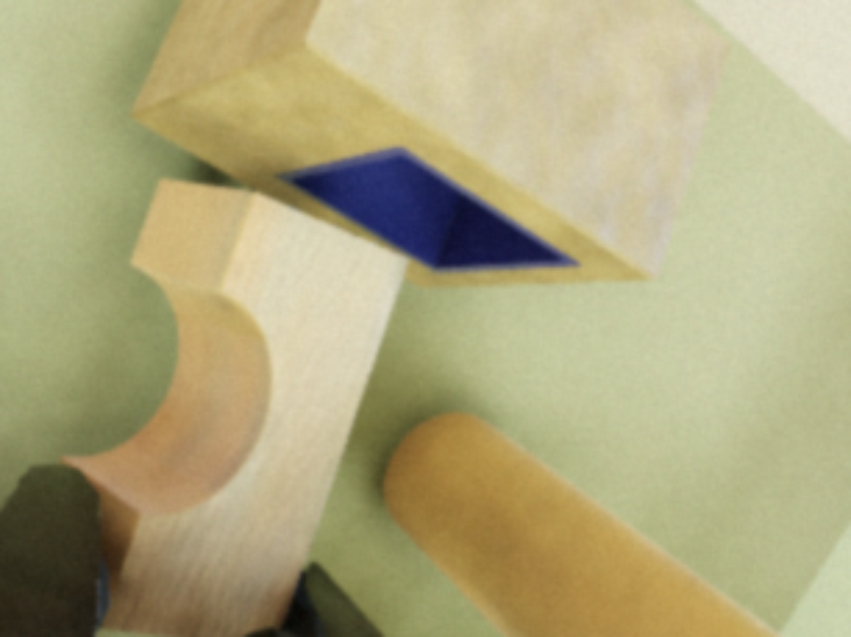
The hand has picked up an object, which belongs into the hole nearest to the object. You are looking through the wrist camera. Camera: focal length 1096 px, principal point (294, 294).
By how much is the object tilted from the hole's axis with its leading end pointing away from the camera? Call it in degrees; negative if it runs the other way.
-10.7

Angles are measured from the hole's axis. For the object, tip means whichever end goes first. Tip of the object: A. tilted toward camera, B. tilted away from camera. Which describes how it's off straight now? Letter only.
A

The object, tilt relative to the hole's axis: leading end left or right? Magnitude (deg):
2.7° left

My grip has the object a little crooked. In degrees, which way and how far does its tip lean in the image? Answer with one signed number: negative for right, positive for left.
2.7°

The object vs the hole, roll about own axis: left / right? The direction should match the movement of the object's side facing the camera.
right

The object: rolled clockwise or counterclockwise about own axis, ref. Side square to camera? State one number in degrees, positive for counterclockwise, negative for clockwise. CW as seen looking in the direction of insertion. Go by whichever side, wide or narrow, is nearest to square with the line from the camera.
-32.3

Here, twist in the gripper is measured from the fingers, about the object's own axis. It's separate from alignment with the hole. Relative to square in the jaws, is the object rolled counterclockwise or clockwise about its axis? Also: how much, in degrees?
15.3° clockwise

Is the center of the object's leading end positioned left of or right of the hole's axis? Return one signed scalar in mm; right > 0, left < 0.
-19.6

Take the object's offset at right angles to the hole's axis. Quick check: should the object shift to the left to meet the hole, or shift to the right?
It should shift to the right.

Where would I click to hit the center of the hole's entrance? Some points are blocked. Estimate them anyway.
(421, 218)

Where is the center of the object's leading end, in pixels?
(282, 217)

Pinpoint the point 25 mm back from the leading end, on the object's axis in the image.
(228, 373)

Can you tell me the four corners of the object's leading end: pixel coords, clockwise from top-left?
(159, 177), (254, 190), (410, 258), (304, 237)

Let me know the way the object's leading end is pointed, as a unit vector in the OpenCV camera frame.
[0.33, -0.94, 0.04]

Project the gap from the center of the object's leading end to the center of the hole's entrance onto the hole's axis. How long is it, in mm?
7.6 mm

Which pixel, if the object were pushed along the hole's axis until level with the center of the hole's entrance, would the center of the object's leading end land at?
(300, 173)
